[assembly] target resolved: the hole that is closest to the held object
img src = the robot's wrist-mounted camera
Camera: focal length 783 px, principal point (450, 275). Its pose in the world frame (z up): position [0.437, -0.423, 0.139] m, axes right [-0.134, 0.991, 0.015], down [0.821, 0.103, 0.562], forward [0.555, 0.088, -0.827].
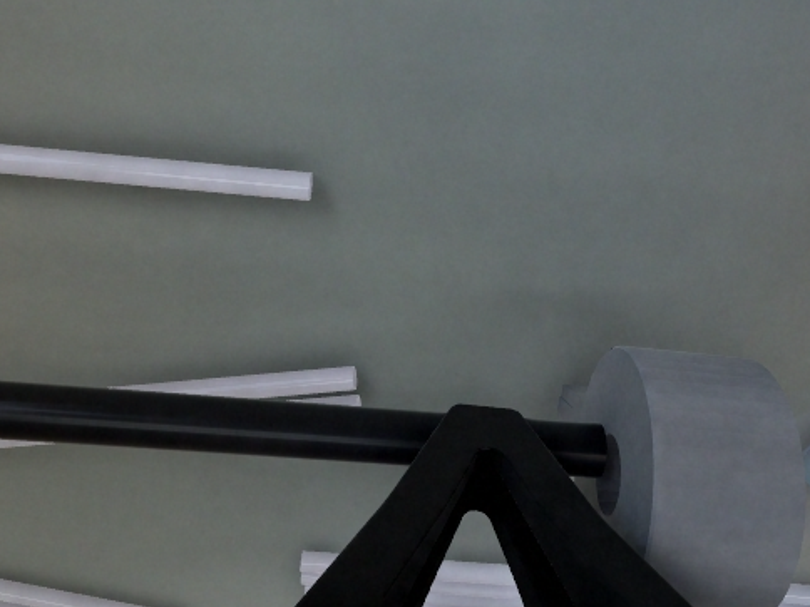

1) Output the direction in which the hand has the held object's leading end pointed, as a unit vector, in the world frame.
[-0.01, 1.00, -0.01]
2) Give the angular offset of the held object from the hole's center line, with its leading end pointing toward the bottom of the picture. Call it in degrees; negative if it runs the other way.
-0.9
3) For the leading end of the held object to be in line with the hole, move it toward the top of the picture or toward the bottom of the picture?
Down
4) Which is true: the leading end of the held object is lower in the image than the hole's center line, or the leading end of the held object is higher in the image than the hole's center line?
Higher
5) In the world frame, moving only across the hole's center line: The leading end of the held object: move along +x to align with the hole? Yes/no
No
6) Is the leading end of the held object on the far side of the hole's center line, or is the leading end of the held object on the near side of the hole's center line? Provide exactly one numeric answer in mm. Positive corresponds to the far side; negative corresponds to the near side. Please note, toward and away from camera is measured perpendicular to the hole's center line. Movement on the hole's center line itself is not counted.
+6
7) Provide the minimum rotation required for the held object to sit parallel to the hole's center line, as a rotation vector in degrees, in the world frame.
[1, 0, 0]
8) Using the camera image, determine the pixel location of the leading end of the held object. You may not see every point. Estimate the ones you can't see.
(598, 450)
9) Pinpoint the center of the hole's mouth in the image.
(607, 474)
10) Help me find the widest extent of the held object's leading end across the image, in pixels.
55
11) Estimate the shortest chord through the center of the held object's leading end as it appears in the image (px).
16
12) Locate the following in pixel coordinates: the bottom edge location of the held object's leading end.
(597, 478)
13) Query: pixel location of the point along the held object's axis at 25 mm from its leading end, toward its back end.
(481, 442)
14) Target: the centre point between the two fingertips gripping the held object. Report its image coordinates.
(481, 426)
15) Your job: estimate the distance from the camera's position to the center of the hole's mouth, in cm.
16.6 cm
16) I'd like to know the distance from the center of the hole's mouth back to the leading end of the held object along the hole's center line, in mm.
0
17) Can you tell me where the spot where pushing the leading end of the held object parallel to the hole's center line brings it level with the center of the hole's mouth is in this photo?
(599, 450)
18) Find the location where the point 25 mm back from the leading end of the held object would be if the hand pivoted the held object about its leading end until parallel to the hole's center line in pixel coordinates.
(481, 440)
